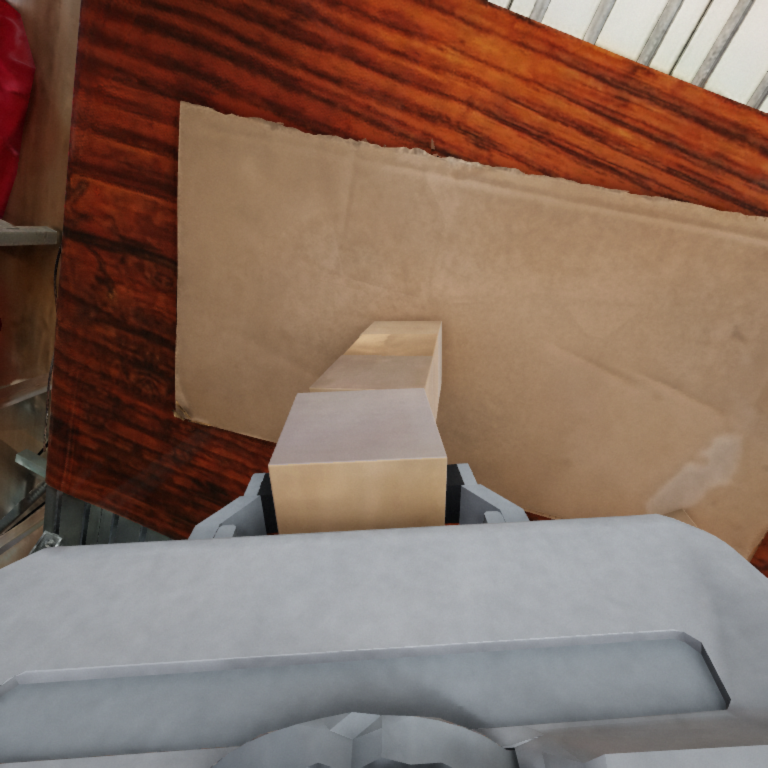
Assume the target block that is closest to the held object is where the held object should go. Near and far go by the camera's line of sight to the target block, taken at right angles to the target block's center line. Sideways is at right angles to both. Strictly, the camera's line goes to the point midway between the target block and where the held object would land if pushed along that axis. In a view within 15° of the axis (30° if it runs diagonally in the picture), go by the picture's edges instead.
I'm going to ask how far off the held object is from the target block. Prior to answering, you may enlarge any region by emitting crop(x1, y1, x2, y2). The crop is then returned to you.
crop(260, 290, 530, 560)
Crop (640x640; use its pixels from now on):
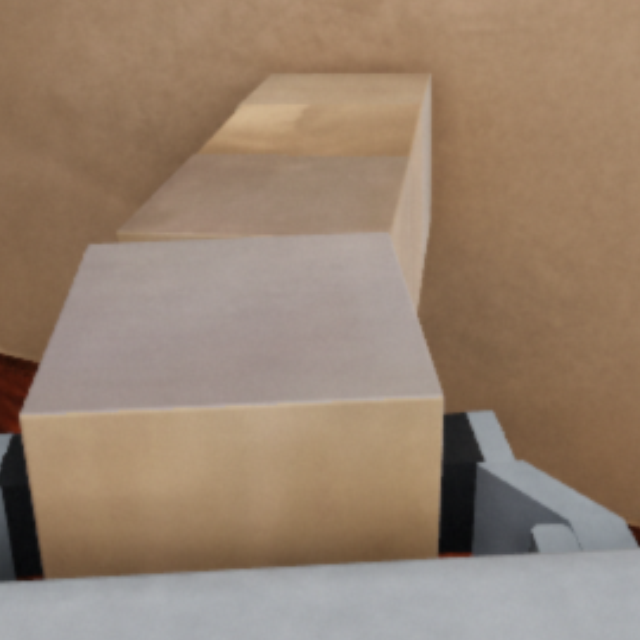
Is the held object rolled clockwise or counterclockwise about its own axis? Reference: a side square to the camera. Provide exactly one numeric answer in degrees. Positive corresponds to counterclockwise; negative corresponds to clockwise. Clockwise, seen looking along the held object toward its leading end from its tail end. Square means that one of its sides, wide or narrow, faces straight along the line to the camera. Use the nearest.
4
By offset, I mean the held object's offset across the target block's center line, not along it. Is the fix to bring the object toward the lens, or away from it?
Away from the lens, 3 mm.
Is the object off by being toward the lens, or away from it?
Toward the lens, 3 mm.
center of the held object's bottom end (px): [245, 373]
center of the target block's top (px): [257, 367]
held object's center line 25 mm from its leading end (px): [243, 444]
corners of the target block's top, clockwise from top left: [112, 230], [392, 237], [394, 498], [140, 480]
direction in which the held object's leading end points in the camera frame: [-0.03, -0.38, 0.93]
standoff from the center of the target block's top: 9 mm
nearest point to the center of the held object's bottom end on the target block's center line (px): [247, 389]
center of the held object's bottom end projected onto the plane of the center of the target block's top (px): [255, 352]
